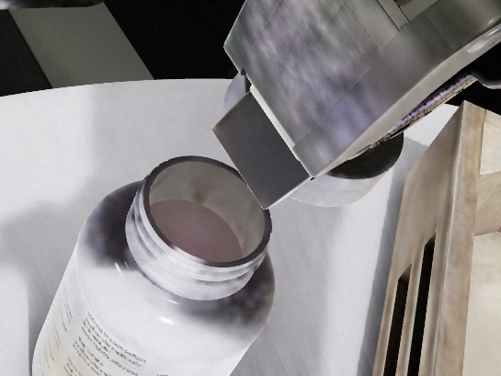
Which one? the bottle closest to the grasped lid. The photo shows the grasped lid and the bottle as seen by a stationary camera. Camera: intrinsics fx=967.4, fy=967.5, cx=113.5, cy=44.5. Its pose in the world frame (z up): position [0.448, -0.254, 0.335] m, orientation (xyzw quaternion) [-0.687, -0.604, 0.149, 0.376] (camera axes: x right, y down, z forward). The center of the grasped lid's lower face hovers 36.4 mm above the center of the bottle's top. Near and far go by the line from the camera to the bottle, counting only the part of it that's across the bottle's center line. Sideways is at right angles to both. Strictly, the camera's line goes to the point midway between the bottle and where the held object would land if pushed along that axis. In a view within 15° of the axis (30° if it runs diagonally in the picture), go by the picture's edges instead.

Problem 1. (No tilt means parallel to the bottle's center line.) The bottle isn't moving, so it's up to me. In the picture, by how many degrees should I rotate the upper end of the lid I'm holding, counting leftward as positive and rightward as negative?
6°
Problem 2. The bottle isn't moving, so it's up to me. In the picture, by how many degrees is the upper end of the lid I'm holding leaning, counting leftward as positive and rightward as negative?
-6°
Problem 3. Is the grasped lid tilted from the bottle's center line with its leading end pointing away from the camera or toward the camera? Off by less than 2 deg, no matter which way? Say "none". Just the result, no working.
away
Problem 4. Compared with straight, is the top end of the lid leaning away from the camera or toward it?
Toward
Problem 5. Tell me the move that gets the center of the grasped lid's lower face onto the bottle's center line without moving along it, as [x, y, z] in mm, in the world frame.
[-4.4, -10.1, 0.0]
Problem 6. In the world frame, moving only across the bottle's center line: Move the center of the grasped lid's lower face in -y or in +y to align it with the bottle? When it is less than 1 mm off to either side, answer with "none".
-y
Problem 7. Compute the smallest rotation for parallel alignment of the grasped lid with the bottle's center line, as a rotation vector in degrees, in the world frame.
[3, -6, 0]
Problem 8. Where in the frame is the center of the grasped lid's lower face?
x=302, y=131
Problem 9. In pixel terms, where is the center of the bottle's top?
x=207, y=208
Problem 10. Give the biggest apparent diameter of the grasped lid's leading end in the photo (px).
176 px
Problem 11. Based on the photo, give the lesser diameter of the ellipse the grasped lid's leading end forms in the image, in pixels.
120 px
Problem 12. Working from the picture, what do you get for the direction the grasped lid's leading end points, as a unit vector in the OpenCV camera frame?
[-0.32, 0.62, 0.72]
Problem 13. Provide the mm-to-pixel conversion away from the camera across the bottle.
3.0
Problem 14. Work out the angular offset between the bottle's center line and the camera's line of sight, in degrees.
41 deg
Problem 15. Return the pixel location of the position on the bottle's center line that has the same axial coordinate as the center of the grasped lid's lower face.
x=257, y=117
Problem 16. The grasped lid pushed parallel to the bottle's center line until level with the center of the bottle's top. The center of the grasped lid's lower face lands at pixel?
x=248, y=221
